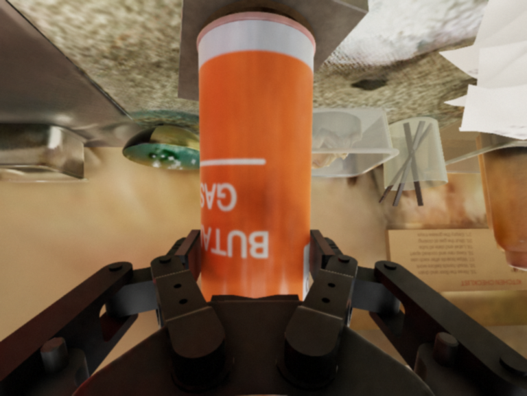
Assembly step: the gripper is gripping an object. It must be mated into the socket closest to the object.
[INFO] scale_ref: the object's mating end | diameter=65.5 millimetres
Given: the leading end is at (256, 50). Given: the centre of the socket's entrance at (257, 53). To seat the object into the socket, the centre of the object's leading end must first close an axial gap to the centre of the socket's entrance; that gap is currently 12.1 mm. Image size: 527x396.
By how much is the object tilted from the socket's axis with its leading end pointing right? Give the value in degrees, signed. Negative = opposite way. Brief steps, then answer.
Leading end at (256, 50)
50 mm back along its center line: (256, 139)
If it were straight, that would be at (257, 134)
The difference has a component of 1.4 px left
At about 1.79 px/mm, that's 1.4 / 1.79 = 0.8 mm
Its tail end leans asin(0.8 / 50) = 1° that way, so its leading end points right
So: 1
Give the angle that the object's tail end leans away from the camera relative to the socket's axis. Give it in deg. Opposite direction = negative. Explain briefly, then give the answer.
If it were straight, the object would be seen about 51° from end-on
It's seen about 63° from end-on
Its tail end leans 63 - 51 = 12° away from the camera, so its leading end points toward the camera
So: 12
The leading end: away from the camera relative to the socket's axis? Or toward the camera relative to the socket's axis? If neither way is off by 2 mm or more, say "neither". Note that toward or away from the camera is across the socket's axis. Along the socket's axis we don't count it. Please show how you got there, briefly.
Leading end at (256, 50), socket at (257, 53)
Gap along the axis ≈ 12.1 mm
Pushed straight in, it lands at (256, 31)
Its miss has a component of 22.5 px toward the camera
Scale that way ≈ 1.26 px/mm
Offset = 22.5 / 1.26 = 17.9 mm
So: toward
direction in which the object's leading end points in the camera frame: [0.01, -1.00, -0.07]
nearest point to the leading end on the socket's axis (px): (257, 70)
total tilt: 12°
